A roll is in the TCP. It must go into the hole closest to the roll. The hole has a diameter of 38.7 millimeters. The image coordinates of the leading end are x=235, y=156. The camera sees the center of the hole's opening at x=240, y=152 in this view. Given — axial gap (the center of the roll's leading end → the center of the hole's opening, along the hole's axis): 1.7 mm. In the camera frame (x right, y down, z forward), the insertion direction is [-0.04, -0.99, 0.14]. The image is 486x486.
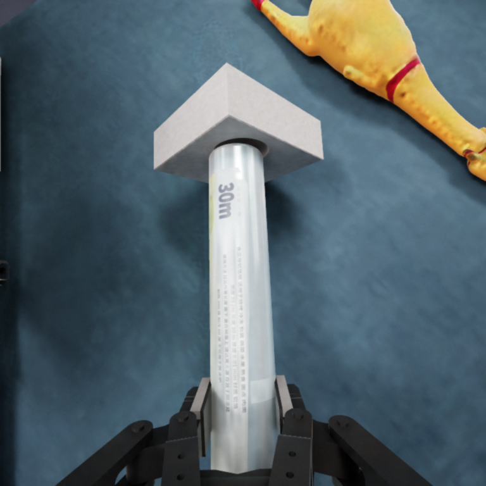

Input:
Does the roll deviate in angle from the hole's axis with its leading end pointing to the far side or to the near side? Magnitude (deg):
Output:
5° to the far side

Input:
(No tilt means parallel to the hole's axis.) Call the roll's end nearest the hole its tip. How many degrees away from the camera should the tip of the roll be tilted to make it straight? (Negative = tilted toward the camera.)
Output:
-5°
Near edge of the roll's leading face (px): x=235, y=141
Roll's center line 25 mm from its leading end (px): x=236, y=189
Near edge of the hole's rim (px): x=240, y=137
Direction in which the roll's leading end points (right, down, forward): [-0.04, -0.97, 0.23]
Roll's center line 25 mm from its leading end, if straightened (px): x=237, y=190
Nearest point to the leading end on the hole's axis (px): x=240, y=154
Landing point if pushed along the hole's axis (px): x=235, y=154
